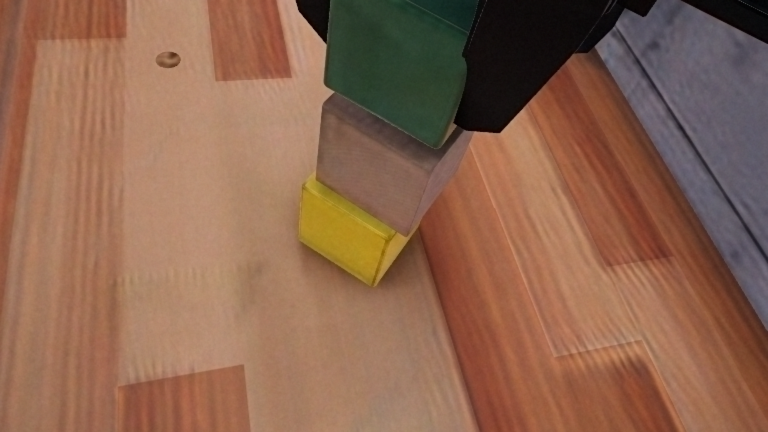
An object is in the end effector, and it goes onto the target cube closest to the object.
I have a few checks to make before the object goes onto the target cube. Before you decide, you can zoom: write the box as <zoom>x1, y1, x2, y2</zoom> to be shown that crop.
<zoom>150, 0, 530, 380</zoom>
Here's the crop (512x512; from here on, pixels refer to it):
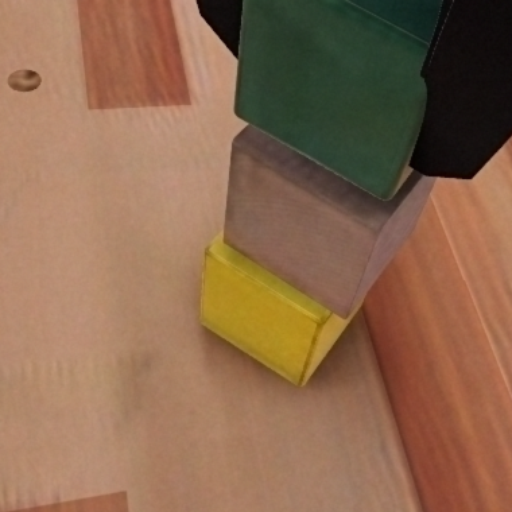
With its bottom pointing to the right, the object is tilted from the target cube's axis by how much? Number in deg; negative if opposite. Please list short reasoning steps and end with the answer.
Bottom at (352, 108)
20 mm back along its center line: (381, 4)
If it were straight, that would be at (380, 3)
The difference has a component of 1.1 px to the right
At about 7.12 px/mm, that's 1.1 / 7.12 = 0.2 mm
Its top leans asin(0.2 / 20) = 1° that way, so its bottom points to the left
So: -1
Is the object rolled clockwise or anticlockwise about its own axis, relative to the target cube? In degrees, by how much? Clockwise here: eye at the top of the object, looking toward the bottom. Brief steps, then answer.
Across its bottom, its midline runs from (278, 67) to (429, 150)
Matched to the target cube, that would run from (280, 66) to (427, 152)
So it's rolled about 2° anticlockwise
So: anticlockwise, 2 degrees
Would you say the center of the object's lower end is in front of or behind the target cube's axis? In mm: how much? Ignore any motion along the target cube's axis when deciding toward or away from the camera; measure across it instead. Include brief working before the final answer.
Bottom at (352, 108), target cube at (349, 134)
Gap along the axis ≈ 8.2 mm
Pushed straight on, it lands at (343, 143)
Its miss has a component of 10.0 px toward the viewer
Scale that way ≈ 4.12 px/mm
Offset = 10.0 / 4.12 = 2.4 mm
So: in front, 2.4 mm
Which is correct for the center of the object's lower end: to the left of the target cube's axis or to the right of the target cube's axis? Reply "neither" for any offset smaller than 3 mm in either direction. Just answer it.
neither
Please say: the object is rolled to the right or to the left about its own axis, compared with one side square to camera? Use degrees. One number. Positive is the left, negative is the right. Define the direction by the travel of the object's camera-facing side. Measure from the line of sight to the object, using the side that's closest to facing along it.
19
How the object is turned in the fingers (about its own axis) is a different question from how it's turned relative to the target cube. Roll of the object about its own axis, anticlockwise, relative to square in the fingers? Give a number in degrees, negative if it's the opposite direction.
2
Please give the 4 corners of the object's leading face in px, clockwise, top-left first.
(228, 116), (323, 24), (465, 101), (387, 207)
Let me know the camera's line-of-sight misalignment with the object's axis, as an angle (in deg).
47 degrees
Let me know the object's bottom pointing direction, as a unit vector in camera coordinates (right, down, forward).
[-0.16, 0.52, 0.84]
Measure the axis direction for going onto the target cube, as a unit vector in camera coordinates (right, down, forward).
[-0.15, 0.53, 0.83]
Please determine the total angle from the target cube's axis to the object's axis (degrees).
1 degree
